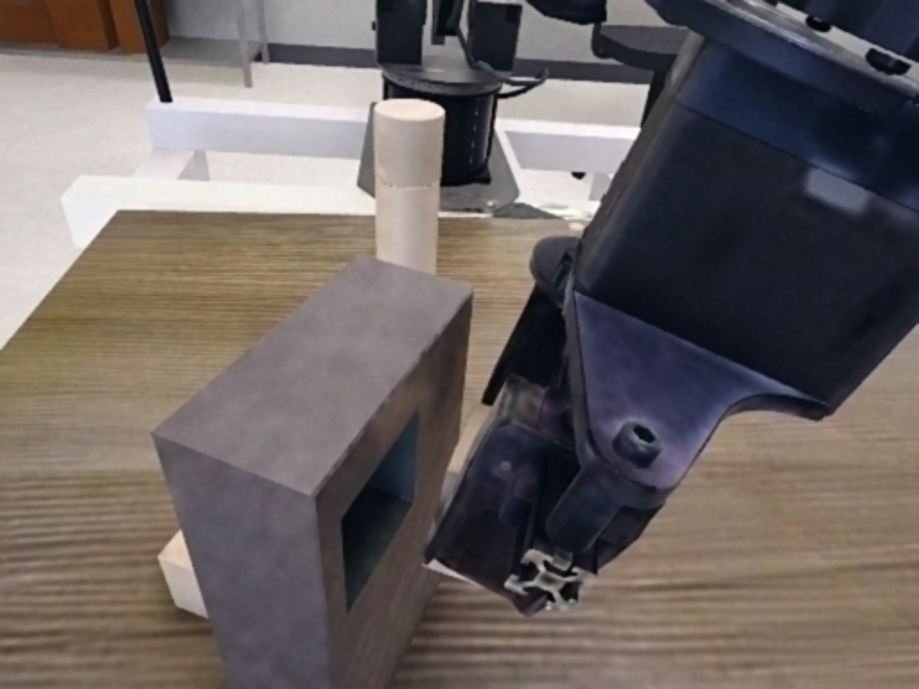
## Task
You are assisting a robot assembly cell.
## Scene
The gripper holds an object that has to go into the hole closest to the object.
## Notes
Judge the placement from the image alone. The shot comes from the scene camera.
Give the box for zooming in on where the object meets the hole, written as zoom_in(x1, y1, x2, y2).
zoom_in(290, 259, 720, 689)
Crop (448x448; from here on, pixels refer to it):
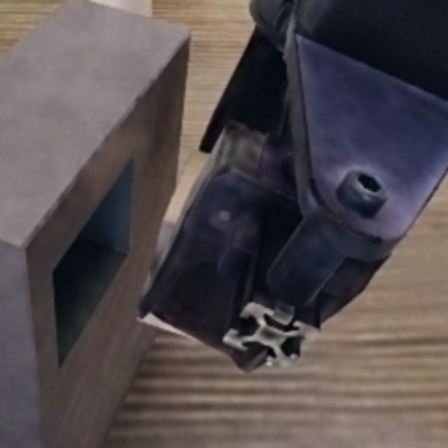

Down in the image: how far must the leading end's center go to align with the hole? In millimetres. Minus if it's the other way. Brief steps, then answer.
Leading end at (165, 229), hole at (96, 261)
Gap along the axis ≈ 8.5 mm
Pushed straight in, it lands at (131, 216)
Its miss has a component of 53.1 px up in the image
Scale that way ≈ 4.76 px/mm
Offset = 53.1 / 4.76 = 11.2 mm
Answer: 11.2

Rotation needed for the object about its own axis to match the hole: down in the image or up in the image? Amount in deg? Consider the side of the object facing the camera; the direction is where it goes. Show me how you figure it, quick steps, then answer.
Across its leading end, its midline runs from (153, 275) to (179, 178)
Matched to the hole, that would run from (156, 267) to (176, 186)
So it's rolled about 11° up in the image
Answer: down, 11°

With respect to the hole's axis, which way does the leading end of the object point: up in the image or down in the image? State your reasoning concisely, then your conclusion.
Leading end at (165, 229)
10 mm back along its center line: (208, 243)
If it were straight, that would be at (207, 244)
The difference has a component of 1.6 px up in the image
At about 4.61 px/mm, that's 1.6 / 4.61 = 0.3 mm
Its tail end leans asin(0.3 / 10) = 2° that way, so its leading end points down in the image
Answer: down

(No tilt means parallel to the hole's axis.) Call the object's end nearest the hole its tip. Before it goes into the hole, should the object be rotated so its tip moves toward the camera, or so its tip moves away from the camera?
It should be rotated so its tip moves away from the camera.

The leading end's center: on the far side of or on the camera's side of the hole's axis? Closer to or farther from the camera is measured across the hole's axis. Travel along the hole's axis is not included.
far side

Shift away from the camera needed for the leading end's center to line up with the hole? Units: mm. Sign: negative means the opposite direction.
-12.6
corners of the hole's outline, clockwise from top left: (133, 156), (129, 253), (58, 370), (52, 271)
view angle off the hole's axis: 73°
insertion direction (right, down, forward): [-0.92, -0.28, 0.26]
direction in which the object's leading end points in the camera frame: [-0.95, -0.29, 0.11]
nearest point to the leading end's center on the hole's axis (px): (134, 275)
